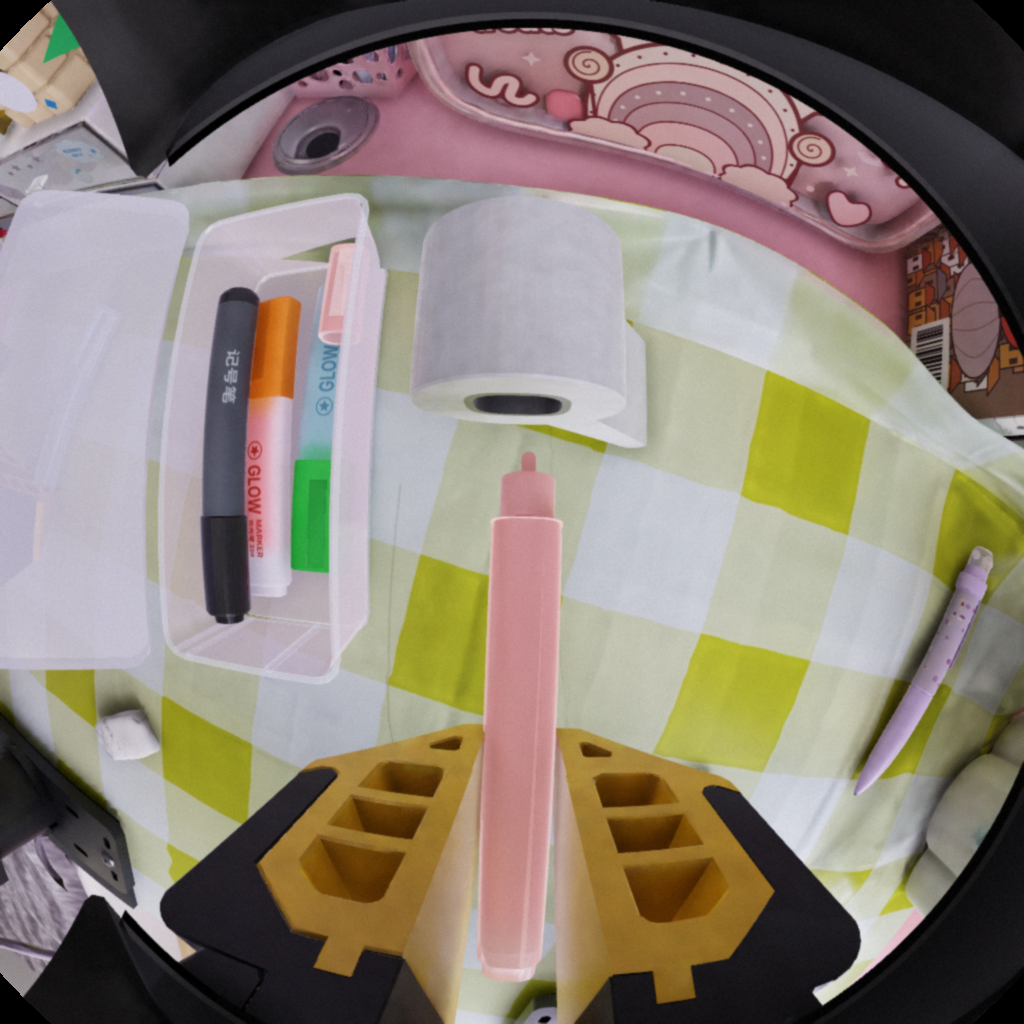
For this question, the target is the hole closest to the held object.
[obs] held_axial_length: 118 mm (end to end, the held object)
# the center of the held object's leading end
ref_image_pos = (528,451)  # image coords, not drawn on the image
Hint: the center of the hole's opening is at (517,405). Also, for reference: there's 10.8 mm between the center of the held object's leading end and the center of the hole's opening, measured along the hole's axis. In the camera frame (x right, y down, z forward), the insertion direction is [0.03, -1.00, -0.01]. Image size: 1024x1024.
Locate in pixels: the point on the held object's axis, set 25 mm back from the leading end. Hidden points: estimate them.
(525,569)
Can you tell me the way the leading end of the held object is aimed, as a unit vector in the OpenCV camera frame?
[0.04, -0.97, 0.25]
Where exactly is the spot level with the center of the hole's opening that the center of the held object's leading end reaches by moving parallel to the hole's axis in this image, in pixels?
(530,402)
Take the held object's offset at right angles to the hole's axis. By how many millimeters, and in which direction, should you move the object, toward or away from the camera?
4.1 mm away from the camera
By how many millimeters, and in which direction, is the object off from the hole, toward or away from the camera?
4.1 mm toward the camera
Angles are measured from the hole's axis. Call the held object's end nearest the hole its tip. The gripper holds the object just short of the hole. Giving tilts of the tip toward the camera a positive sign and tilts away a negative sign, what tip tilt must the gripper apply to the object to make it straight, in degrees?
+15°
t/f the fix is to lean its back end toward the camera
false
